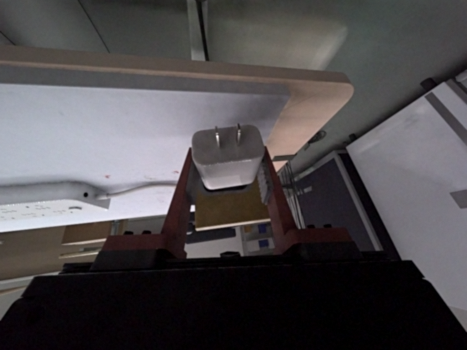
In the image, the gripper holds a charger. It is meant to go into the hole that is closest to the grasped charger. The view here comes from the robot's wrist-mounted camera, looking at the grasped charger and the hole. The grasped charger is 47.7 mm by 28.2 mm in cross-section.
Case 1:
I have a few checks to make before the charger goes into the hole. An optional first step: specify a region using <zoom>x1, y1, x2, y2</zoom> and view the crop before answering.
<zoom>170, 110, 300, 240</zoom>
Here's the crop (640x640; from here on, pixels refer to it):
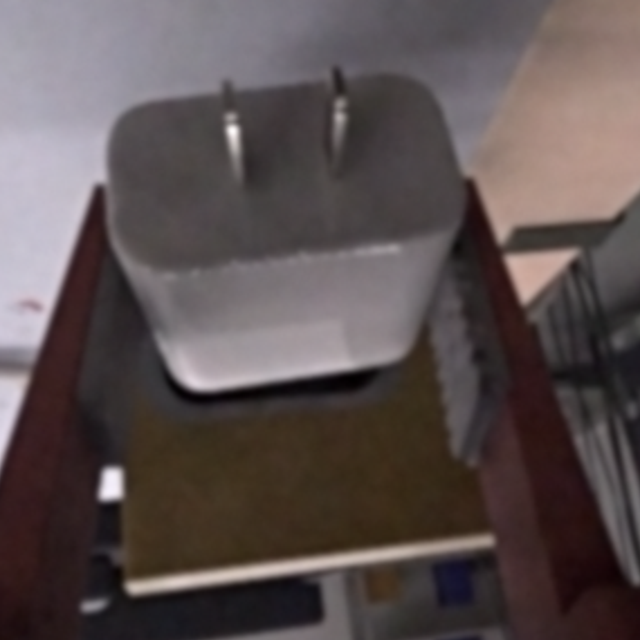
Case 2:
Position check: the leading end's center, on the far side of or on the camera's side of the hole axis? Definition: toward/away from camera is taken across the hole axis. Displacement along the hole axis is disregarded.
camera's side
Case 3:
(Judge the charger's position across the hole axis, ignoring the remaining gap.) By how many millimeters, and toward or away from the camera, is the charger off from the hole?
8.1 mm toward the camera.
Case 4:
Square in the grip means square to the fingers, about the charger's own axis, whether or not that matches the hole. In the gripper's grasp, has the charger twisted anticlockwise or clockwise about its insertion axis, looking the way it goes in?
Anticlockwise
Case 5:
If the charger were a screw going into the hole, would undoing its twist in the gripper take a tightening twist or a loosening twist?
It would take a tightening twist of 8 degrees.
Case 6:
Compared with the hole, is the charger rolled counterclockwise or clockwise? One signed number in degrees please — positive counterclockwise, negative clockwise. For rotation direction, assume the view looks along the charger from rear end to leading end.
1
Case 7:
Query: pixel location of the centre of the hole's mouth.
[271, 334]
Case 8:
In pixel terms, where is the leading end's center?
[288, 313]
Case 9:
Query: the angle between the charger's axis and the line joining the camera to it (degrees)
25°
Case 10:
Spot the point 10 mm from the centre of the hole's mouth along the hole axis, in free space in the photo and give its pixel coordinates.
[277, 317]
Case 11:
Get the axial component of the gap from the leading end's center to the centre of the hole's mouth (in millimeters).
30.7 mm
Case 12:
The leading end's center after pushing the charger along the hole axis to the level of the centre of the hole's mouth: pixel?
[267, 366]
